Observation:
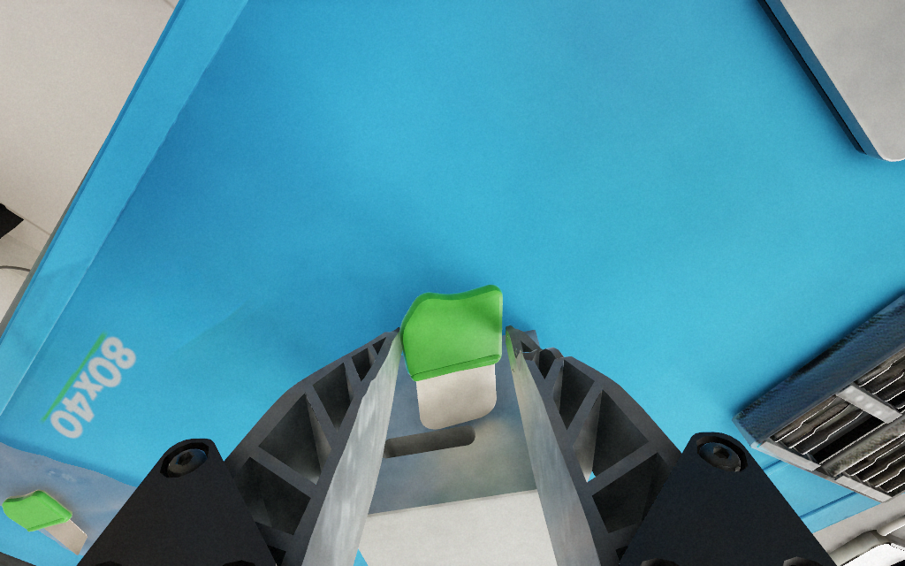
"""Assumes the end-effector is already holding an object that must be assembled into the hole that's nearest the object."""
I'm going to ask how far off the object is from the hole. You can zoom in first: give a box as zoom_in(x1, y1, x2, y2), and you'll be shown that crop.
zoom_in(340, 230, 630, 520)
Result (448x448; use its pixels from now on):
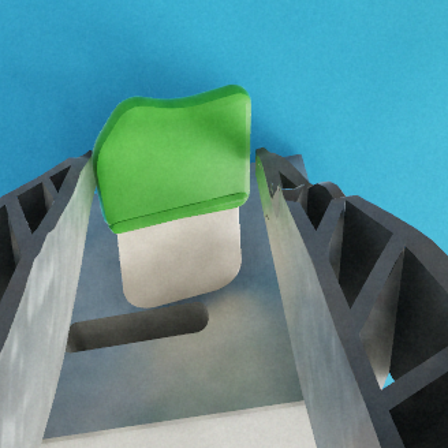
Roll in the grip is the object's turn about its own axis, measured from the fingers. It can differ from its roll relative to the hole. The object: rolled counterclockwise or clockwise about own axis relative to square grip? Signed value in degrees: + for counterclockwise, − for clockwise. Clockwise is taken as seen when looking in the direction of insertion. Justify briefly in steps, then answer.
Across its leading end, its midline runs from (137, 311) to (231, 285)
Square in the fingers, that would run from (136, 300) to (234, 295)
So it's rolled about 16° counterclockwise
Answer: 16
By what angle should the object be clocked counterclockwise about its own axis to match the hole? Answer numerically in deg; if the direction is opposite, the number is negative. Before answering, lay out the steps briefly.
Across its leading end, its midline runs from (137, 311) to (231, 285)
Matched to the hole, that would run from (136, 300) to (234, 296)
So it's rolled about 17° counterclockwise
Answer: -17
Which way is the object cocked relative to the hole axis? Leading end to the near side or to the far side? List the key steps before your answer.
Leading end at (185, 298)
30 mm back along its center line: (175, 180)
If it were straight, that would be at (148, 183)
The difference has a component of 4.4 px to the near side
At about 3.16 px/mm, that's 4.4 / 3.16 = 1.4 mm
Its back end leans asin(1.4 / 30) = 3° that way, so its leading end points to the far side
Answer: Far side
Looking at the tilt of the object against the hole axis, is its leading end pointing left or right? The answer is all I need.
Left
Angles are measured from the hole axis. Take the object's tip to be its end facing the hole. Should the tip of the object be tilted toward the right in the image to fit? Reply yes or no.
yes
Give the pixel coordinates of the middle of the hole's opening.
(134, 327)
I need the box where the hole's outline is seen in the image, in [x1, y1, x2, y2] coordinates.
[60, 299, 209, 354]
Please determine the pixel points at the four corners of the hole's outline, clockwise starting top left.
(65, 324), (207, 299), (209, 330), (60, 354)
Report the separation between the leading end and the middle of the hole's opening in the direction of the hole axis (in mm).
2.3
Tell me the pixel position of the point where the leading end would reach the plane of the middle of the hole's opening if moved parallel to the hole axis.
(187, 306)
